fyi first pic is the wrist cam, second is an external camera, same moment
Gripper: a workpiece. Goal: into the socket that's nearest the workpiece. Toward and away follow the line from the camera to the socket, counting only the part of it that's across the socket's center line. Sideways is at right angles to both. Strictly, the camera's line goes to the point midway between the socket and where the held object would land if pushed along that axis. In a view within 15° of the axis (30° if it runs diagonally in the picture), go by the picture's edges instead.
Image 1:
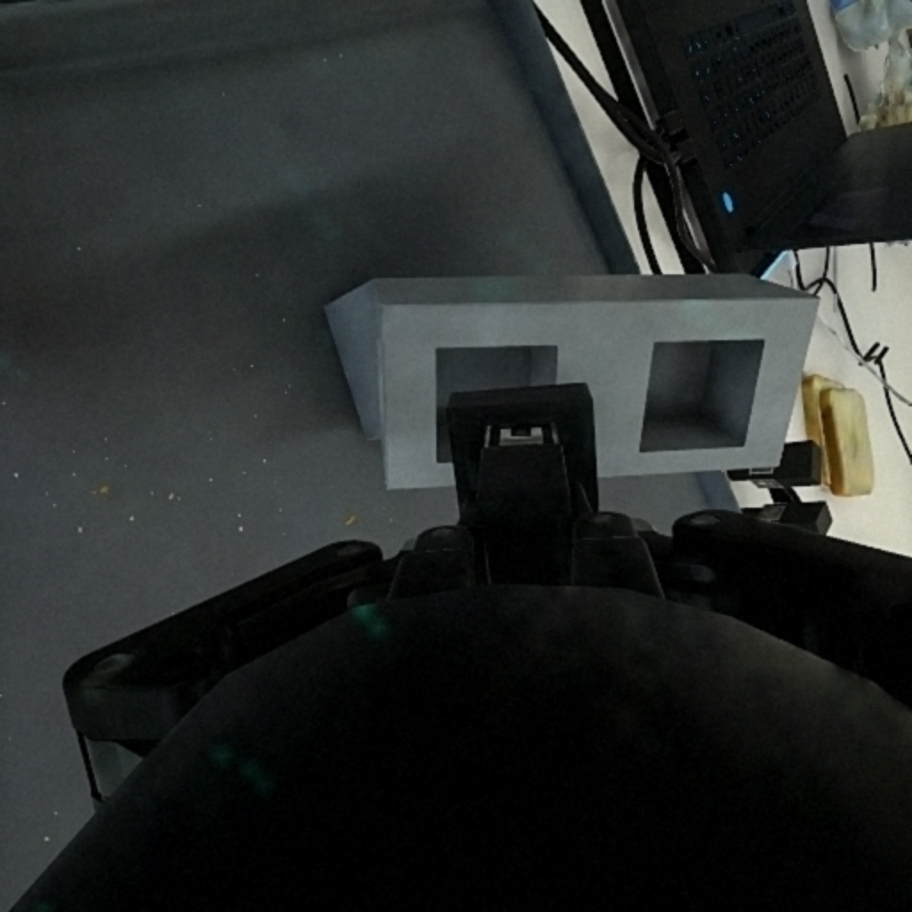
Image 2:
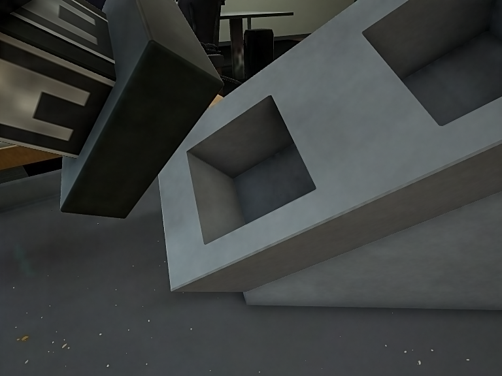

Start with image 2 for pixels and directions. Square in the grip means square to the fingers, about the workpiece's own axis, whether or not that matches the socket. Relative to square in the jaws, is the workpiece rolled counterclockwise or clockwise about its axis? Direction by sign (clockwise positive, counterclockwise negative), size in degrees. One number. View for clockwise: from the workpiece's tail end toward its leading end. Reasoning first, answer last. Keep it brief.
Across its leading end, its midline runs from (119, 161) to (198, 33)
Square in the fingers, that would run from (119, 162) to (198, 32)
So it's rolled about 1° clockwise
Final answer: 1
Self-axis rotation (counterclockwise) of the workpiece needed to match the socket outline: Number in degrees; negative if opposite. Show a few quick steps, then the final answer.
Across its leading end, its midline runs from (119, 161) to (198, 33)
Matched to the socket, that would run from (119, 154) to (201, 39)
So it's rolled about 7° counterclockwise
Final answer: -7
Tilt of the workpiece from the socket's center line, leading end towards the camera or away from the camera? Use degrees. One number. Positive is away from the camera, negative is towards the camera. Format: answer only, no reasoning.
-7
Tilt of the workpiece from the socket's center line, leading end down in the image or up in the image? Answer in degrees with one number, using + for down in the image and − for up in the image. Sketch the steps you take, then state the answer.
Leading end at (153, 106)
20 mm back along its center line: (59, 67)
If it were straight, that would be at (70, 49)
The difference has a component of 21.1 px down in the image
At about 5.05 px/mm, that's 21.1 / 5.05 = 4.2 mm
Its tail end leans asin(4.2 / 20) = 12° that way, so its leading end points up in the image
Final answer: -12
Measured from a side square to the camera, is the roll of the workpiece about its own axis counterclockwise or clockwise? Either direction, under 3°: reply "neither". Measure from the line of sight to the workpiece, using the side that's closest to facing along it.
clockwise
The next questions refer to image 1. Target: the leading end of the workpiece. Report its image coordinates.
(524, 449)
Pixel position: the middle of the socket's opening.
(496, 405)
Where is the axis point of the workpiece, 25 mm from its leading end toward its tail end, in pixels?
(524, 487)
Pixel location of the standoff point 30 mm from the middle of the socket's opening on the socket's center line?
(516, 437)
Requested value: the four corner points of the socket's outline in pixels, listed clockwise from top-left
(435, 348), (561, 344), (551, 457), (435, 463)
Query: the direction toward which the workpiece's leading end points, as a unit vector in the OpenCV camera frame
[0.09, -0.43, 0.90]
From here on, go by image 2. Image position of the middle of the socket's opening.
(239, 166)
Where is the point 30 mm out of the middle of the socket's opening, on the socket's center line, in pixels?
(181, 127)
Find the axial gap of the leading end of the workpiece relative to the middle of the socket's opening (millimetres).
40.0
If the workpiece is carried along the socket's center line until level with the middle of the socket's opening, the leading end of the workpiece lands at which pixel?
(239, 165)
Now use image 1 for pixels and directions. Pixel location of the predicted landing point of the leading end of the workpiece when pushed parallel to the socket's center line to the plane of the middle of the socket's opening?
(497, 404)
